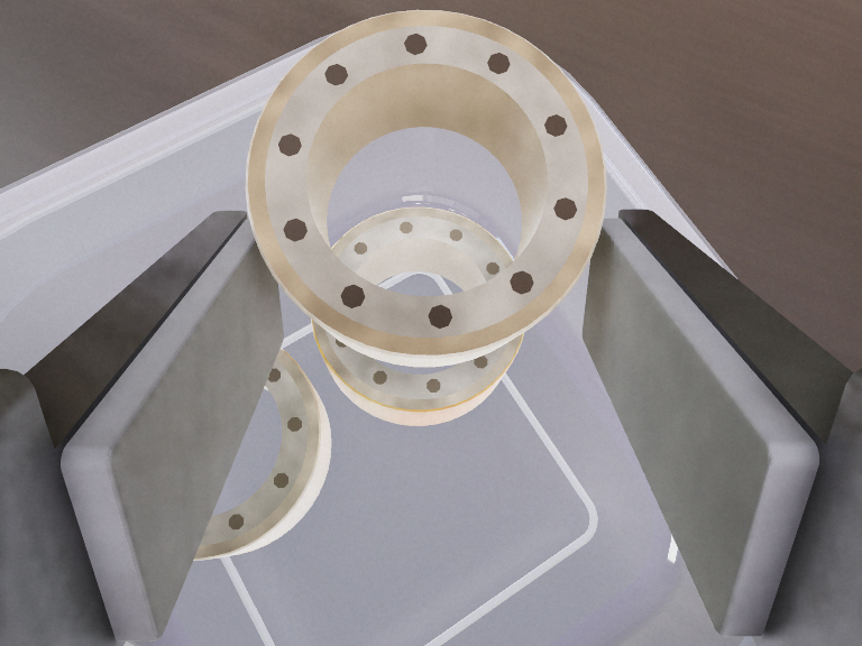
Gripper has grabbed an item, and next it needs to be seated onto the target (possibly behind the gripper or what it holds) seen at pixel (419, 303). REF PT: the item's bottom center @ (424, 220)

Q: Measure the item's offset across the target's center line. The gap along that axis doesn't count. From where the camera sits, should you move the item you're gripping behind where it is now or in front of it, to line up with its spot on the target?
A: In front
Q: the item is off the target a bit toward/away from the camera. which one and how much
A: away, 0.7 mm
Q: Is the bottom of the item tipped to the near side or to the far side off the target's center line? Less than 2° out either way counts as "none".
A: Far side
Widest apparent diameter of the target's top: 219 px
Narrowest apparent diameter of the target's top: 205 px
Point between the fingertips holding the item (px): (432, 279)
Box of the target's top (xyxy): [309, 205, 528, 411]
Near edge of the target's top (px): (411, 412)
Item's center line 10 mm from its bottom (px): (426, 198)
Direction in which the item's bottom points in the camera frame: [-0.03, 0.12, 0.99]
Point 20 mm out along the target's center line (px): (422, 262)
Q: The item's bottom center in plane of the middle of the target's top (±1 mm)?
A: No
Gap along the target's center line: 33.7 mm
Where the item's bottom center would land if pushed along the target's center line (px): (419, 300)
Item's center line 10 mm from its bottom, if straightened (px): (427, 184)
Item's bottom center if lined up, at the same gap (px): (424, 225)
